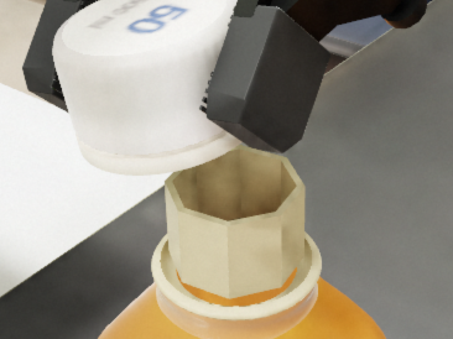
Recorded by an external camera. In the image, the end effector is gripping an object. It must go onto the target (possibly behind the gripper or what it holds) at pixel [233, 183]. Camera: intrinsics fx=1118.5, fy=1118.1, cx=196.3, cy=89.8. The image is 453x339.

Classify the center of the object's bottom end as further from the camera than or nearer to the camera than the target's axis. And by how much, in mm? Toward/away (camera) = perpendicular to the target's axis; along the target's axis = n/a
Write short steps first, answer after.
Leading end at [171, 124], target at [233, 183]
Gap along the axis ≈ 20.4 mm
Pushed straight on, it lands at [176, 220]
Its miss has a component of 34.8 px nearer to the camera
Scale that way ≈ 3.18 px/mm
Offset = 34.8 / 3.18 = 10.9 mm
Final answer: 10.9 mm nearer

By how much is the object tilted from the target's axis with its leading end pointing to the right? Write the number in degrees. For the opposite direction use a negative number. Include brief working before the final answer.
Leading end at [171, 124]
20 mm back along its center line: [144, 20]
If it were straight, that would be at [165, 20]
The difference has a component of 20.4 px to the left
At about 6.13 px/mm, that's 20.4 / 6.13 = 3.3 mm
Its upper end leans asin(3.3 / 20) = 9° that way, so its leading end points to the right
Final answer: +9

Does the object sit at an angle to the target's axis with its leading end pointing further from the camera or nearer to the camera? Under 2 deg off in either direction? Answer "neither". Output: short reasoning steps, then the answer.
If it were straight, the object would be seen about 58° from end-on
It's seen about 62° from end-on
Its upper end leans 62 - 58 = 4° further from the camera, so its leading end points nearer to the camera
Final answer: nearer

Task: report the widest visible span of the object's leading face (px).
189

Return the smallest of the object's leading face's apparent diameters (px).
89

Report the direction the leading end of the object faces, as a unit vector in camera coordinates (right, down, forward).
[0.21, 0.87, 0.45]

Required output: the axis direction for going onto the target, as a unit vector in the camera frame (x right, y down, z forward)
[0.04, 0.86, 0.50]

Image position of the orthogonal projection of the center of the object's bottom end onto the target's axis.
[231, 90]

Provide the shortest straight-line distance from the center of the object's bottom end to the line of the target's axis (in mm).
15.3
